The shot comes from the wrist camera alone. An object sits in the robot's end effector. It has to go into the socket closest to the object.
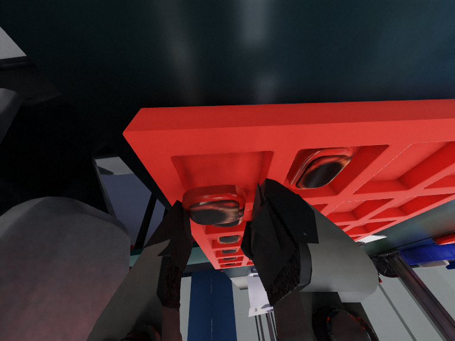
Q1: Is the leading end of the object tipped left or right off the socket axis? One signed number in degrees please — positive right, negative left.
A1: 0
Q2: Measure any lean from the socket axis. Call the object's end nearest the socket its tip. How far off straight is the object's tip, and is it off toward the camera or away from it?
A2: 4°, toward the camera
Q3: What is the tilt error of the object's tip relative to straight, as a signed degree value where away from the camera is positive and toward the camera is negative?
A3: -4°
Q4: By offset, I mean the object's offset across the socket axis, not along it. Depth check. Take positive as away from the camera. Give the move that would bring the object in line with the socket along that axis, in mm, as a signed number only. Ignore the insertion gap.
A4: -3
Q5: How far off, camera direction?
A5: 3 mm too far from the camera.
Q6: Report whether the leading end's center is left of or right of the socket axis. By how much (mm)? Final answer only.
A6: left, 7 mm
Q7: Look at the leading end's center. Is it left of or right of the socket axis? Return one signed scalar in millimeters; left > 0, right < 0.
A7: 7
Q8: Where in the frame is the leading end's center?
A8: (215, 199)
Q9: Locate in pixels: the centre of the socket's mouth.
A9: (225, 184)
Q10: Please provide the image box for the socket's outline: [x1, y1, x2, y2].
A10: [169, 148, 276, 208]
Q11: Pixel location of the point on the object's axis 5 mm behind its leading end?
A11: (216, 207)
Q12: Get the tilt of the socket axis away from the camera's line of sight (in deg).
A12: 54°
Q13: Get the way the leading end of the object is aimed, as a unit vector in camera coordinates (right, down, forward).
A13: [-0.10, -0.79, 0.61]
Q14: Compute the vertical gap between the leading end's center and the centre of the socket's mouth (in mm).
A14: 9 mm
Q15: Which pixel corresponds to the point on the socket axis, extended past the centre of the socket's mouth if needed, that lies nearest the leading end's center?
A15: (226, 196)
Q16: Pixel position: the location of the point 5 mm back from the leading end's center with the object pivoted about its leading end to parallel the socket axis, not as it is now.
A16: (215, 207)
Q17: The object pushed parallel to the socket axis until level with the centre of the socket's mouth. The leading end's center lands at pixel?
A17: (215, 187)
